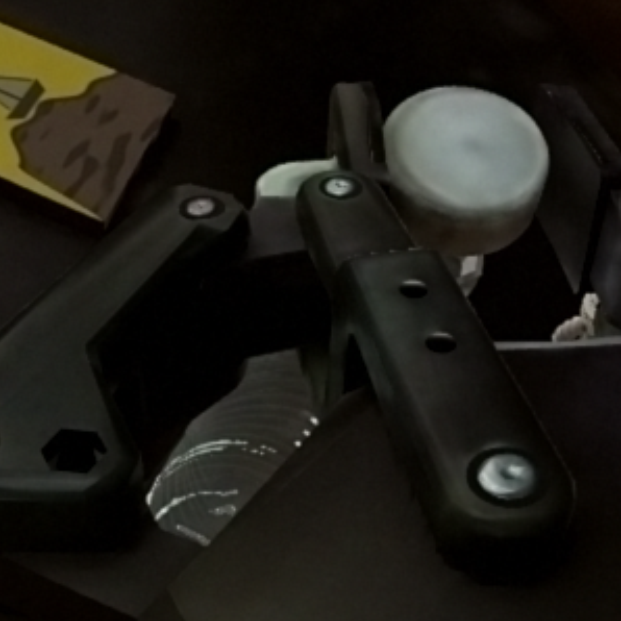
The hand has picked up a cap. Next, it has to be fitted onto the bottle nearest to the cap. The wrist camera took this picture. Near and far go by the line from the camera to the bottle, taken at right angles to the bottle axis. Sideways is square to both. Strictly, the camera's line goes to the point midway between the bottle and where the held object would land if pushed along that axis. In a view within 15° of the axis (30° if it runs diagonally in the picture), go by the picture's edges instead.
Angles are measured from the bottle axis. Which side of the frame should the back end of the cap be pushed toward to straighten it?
Right
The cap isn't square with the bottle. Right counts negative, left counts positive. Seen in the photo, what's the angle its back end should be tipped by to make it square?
-11°
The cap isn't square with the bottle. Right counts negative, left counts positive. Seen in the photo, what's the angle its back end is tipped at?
11°
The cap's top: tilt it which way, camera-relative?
Away from the camera.
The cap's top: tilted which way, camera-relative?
Toward the camera.
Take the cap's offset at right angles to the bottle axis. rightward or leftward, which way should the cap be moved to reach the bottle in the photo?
rightward
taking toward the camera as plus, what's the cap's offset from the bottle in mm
+5 mm
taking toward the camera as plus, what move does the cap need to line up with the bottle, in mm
-5 mm
